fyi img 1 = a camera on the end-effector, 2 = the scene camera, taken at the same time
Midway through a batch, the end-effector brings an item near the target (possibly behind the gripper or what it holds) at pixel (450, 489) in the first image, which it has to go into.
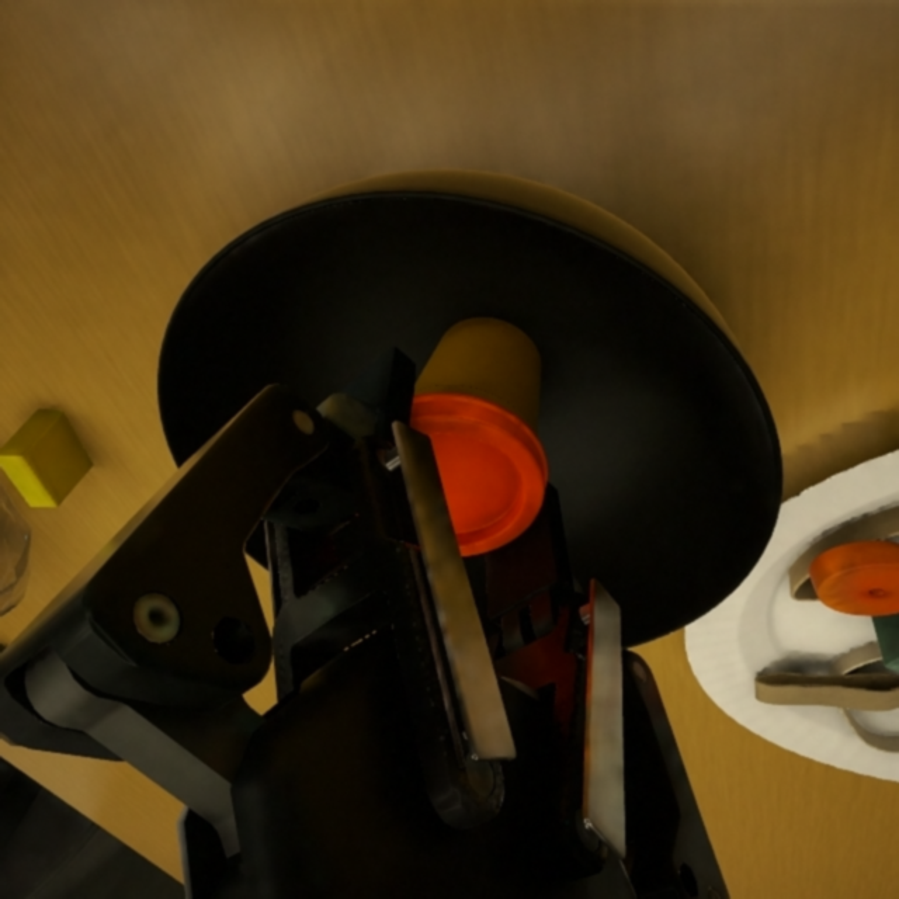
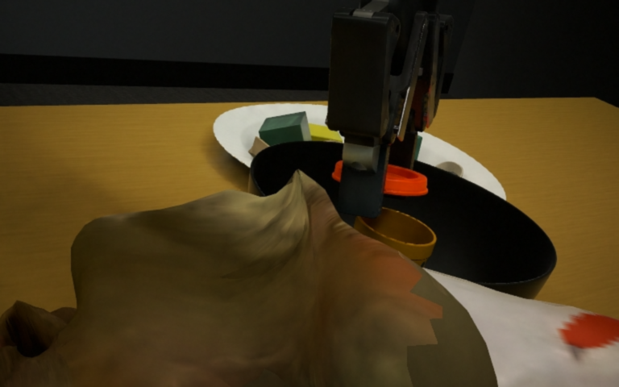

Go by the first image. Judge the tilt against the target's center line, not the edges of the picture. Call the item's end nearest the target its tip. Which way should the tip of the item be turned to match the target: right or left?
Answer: Right
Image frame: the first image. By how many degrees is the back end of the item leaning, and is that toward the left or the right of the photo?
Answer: 11.0°, toward the right.
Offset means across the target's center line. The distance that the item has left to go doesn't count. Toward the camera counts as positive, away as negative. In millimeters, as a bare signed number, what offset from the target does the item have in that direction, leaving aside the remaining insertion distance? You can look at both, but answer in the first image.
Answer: 18.2
